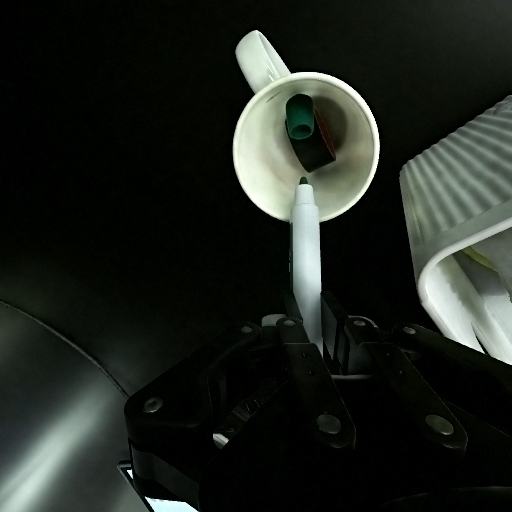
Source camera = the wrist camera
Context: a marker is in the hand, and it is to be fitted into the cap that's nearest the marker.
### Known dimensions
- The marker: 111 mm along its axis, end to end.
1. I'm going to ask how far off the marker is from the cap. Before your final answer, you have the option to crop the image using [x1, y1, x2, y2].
[220, 70, 370, 220]
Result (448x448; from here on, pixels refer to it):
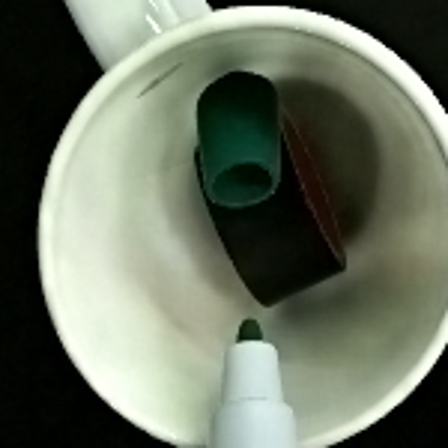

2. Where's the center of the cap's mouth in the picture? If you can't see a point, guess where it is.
[242, 185]

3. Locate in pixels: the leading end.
[249, 321]

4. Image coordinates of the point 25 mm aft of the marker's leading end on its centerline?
[251, 432]

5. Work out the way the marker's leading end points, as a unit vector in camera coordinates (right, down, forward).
[0.02, -0.98, 0.22]

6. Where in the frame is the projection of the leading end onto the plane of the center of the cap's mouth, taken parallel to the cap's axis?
[245, 182]

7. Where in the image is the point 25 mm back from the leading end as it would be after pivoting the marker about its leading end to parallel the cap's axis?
[252, 429]

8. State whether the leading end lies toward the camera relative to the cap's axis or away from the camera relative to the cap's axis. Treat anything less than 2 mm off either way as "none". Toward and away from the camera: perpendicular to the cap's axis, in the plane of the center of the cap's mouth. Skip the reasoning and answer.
none

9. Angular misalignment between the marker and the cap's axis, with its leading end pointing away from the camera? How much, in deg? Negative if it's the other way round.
-4

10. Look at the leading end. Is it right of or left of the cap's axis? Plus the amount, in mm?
Right, 1 mm
